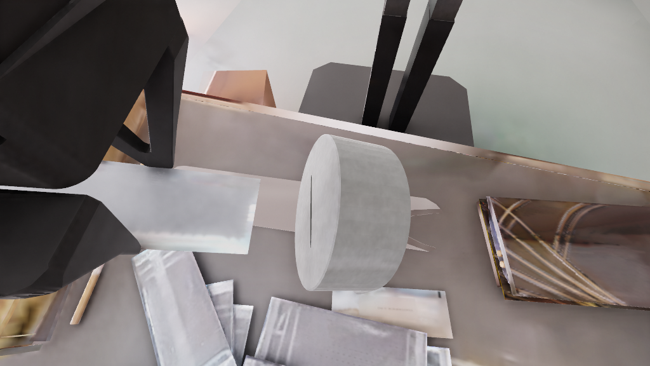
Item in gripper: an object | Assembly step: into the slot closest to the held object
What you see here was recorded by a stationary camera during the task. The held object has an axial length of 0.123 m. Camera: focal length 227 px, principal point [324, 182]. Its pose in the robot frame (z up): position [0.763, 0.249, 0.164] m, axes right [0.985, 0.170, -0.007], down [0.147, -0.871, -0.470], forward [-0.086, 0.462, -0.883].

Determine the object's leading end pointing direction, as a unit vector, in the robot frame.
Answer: [0.96, 0.16, -0.25]
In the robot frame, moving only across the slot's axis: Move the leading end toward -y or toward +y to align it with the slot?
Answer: +y
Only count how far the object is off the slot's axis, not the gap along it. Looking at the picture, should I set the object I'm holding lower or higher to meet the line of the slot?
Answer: higher
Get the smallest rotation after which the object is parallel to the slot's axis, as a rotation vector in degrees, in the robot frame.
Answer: [-1, 5, 1]
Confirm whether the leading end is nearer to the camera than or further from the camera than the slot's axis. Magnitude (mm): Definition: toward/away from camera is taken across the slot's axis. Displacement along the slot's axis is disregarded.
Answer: Can't tell exactly from this view: probably between 4 mm nearer and 7 mm further. A closer look or another angle would help.
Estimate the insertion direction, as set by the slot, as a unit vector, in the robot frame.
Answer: [0.93, 0.18, -0.33]
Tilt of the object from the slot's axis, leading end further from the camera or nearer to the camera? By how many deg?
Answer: nearer, 5 deg
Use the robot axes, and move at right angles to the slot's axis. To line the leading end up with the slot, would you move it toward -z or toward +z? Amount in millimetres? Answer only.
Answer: 0 mm
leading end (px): [254, 212]
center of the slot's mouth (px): [311, 208]
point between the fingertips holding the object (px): [144, 203]
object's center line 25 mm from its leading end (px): [208, 208]
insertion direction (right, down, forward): [0.94, 0.14, 0.30]
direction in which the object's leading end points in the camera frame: [0.97, 0.12, 0.21]
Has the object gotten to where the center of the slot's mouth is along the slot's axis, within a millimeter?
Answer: no
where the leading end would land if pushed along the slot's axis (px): [310, 218]
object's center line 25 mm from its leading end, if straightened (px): [207, 208]
